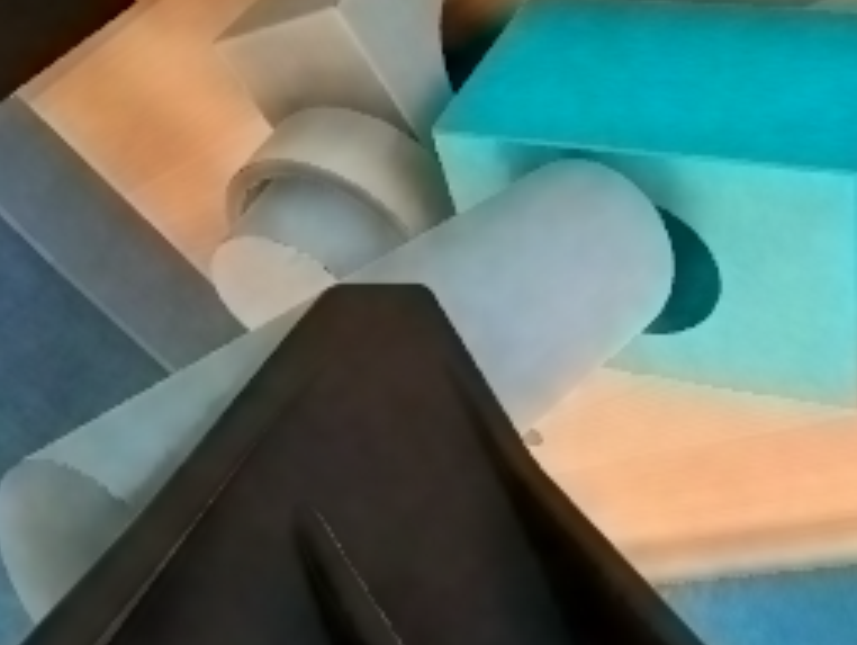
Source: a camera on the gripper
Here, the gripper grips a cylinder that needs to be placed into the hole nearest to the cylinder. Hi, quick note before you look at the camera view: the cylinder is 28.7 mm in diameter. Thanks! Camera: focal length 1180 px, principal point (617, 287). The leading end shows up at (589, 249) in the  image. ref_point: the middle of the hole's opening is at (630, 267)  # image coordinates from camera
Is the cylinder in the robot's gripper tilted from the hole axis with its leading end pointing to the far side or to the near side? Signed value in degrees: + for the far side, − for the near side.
+14

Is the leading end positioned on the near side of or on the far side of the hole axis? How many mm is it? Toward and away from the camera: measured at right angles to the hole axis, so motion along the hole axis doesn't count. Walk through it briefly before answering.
Leading end at (589, 249), hole at (630, 267)
Gap along the axis ≈ 5.1 mm
Pushed straight in, it lands at (601, 227)
Its miss has a component of 21.6 px to the near side
Scale that way ≈ 4.36 px/mm
Offset = 21.6 / 4.36 = 5.0 mm
Answer: near side, 5.0 mm
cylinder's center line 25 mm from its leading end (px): (496, 316)
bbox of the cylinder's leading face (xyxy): [509, 158, 674, 336]
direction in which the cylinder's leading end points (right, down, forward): [0.48, -0.38, 0.79]
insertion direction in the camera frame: [0.33, -0.68, 0.66]
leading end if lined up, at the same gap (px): (619, 289)
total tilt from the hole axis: 21°
